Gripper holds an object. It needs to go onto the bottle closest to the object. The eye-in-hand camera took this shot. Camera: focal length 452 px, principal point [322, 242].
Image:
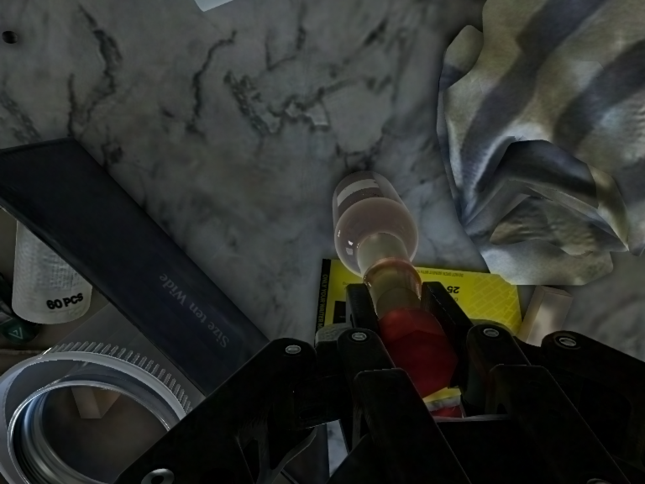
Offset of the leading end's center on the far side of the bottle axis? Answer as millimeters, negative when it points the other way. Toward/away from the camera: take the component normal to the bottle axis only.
-7

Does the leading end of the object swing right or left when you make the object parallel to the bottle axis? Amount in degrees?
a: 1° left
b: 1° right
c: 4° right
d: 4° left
c

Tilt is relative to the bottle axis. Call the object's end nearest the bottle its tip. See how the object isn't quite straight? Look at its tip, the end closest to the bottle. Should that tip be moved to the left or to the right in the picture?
Right

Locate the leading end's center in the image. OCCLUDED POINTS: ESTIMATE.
[406, 339]

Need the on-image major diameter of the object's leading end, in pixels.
73 px

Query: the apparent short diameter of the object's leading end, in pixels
63 px

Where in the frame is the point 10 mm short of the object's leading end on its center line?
[414, 357]

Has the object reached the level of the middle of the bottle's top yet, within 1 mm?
No

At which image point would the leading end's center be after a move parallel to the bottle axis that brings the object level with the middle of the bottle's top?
[392, 293]

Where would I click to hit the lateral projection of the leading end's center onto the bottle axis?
[414, 356]
